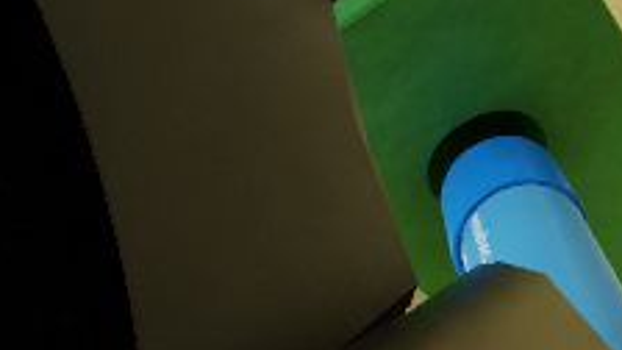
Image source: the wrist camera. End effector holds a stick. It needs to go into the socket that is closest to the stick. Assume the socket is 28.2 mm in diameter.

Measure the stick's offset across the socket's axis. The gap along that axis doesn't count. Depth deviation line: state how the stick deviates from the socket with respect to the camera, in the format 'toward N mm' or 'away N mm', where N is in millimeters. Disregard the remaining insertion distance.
away 2.5 mm

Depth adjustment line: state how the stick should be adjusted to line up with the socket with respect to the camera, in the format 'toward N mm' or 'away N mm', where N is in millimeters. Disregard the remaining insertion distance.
toward 2.5 mm

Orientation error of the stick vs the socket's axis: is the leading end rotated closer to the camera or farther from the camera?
Farther

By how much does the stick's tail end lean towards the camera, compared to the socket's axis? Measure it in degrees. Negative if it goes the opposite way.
18

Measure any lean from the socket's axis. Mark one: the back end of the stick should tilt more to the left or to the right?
right

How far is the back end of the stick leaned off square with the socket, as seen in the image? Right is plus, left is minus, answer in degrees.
-2°
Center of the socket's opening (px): (488, 161)
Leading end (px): (501, 191)
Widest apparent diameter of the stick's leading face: 123 px
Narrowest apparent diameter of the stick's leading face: 105 px
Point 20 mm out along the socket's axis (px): (519, 225)
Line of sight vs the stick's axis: 30°
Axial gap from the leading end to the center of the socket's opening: 7.3 mm
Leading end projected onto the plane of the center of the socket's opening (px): (490, 168)
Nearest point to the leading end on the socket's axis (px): (499, 183)
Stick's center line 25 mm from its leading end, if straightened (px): (544, 280)
